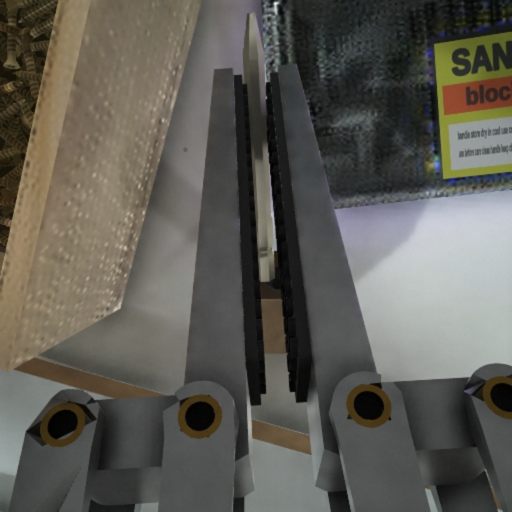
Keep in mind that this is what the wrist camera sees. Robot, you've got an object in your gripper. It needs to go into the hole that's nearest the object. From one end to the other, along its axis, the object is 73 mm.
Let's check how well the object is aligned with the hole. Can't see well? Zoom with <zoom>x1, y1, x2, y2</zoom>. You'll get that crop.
<zoom>180, 200, 320, 340</zoom>
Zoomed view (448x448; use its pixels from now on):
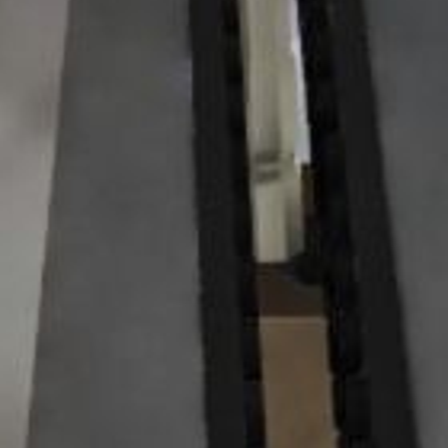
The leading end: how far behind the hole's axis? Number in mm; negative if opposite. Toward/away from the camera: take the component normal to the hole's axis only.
-0.6
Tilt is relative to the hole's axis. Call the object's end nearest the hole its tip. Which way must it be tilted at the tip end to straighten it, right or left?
left
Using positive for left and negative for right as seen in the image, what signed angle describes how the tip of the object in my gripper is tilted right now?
-5.7°
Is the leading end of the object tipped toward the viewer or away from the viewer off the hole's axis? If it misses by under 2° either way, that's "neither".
toward
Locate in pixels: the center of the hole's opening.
[323, 249]
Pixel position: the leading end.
[272, 244]
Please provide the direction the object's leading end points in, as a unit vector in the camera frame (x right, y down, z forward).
[0.05, 0.86, 0.51]
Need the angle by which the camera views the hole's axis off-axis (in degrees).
43.5°
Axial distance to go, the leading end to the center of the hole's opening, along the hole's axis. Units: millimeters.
0.8 mm
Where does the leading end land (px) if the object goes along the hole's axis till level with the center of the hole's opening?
[271, 250]
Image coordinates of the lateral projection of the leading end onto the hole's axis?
[323, 243]
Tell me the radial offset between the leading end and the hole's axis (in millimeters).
4.9 mm
